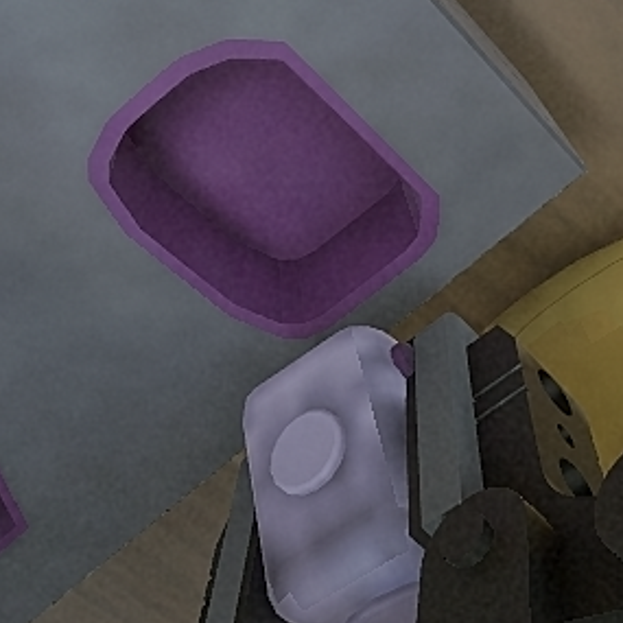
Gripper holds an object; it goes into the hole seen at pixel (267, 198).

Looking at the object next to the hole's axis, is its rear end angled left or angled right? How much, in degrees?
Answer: 3° right
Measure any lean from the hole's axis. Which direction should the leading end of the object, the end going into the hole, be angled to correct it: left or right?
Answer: right
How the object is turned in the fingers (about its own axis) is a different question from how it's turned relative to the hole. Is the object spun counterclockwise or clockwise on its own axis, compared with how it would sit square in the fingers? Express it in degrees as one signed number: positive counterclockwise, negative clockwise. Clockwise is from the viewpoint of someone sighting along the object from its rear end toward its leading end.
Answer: 0
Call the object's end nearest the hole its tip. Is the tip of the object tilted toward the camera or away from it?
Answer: toward
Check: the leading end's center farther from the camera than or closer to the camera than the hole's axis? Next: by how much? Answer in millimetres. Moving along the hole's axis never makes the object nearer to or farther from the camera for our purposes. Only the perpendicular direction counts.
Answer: 24.9 mm farther
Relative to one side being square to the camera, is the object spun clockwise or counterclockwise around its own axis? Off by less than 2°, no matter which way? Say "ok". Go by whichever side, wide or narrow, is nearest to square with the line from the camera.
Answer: Counterclockwise
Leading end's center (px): (369, 396)
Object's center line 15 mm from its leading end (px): (391, 489)
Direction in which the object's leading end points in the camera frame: [-0.21, -0.65, 0.73]
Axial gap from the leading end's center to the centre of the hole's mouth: 13.6 mm
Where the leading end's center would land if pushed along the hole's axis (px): (359, 338)
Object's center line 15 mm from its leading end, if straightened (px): (383, 472)
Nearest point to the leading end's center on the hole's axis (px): (270, 248)
